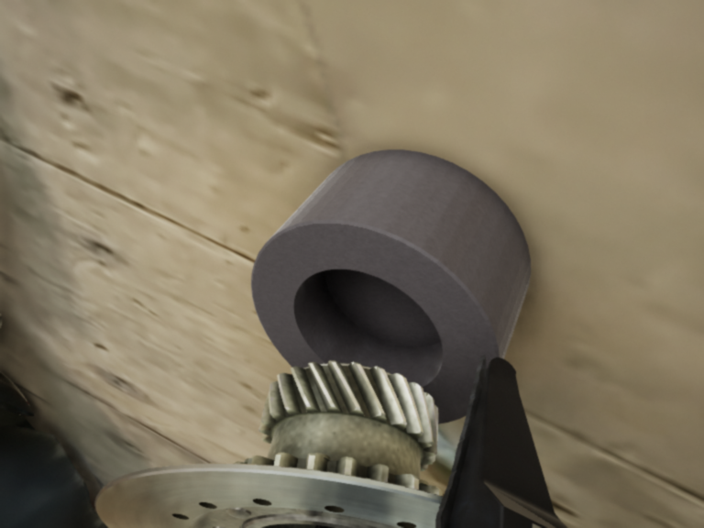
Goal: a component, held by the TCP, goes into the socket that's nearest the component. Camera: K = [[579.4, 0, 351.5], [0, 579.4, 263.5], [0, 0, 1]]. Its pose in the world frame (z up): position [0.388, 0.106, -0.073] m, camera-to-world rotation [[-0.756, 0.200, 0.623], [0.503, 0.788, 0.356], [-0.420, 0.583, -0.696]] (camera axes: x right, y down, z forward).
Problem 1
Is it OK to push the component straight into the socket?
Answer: No. Swing the component's rear end 19° left and 5° towards the camera, pivoting on its leading end. Shift the component 7 mm left and 4 mm towards the camera. Then guide it straight in.
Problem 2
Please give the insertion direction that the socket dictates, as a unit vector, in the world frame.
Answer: [0.00, 0.00, -1.00]
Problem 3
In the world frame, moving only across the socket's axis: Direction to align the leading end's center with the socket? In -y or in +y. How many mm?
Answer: 8 mm -y
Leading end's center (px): (353, 399)
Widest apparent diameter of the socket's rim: 163 px
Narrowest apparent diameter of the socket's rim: 103 px
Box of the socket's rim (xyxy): [293, 269, 442, 392]
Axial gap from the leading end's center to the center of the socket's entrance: 19 mm
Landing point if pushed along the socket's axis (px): (379, 352)
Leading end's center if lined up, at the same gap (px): (337, 380)
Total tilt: 20°
